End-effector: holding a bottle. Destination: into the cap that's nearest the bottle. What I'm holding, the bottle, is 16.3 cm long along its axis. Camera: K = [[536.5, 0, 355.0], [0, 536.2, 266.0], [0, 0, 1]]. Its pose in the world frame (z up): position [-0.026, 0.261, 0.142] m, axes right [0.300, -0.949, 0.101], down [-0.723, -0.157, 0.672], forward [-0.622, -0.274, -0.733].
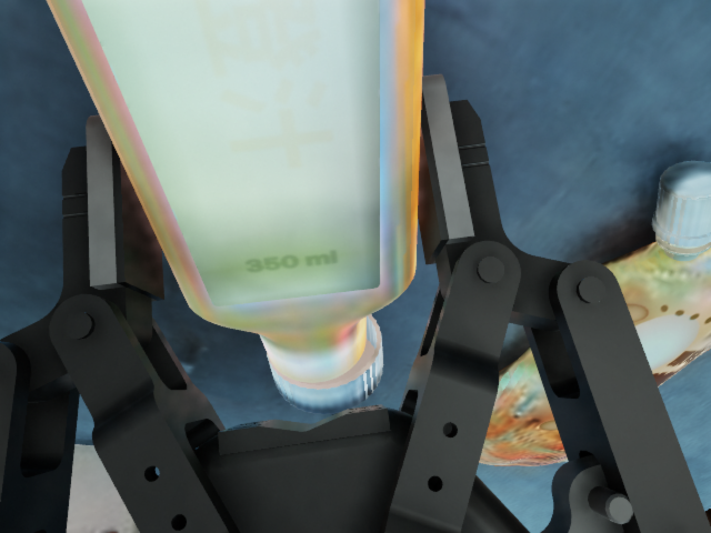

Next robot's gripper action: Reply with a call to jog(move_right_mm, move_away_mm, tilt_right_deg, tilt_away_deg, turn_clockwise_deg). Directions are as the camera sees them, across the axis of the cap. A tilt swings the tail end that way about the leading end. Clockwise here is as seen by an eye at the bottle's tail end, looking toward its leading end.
jog(2.4, 5.6, 0, 4, 0)
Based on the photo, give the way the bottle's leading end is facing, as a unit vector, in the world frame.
[-0.93, -0.36, -0.08]
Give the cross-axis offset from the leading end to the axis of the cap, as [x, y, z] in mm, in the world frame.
[0.7, -1.8, -5.7]
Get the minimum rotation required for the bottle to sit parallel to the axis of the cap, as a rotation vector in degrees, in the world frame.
[-2, 4, 0]
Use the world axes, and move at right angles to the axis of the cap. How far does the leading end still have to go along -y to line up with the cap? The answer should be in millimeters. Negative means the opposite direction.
1.8
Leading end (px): (316, 338)
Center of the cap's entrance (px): (323, 340)
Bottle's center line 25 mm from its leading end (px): (306, 290)
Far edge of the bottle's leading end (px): (309, 301)
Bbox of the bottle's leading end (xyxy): [266, 300, 366, 383]
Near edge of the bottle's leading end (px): (324, 381)
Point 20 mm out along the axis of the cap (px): (316, 301)
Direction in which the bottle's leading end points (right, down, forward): [0.06, 0.68, 0.73]
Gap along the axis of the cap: 8.1 mm
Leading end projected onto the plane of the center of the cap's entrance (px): (319, 354)
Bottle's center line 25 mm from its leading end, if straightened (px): (306, 285)
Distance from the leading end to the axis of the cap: 6.1 mm
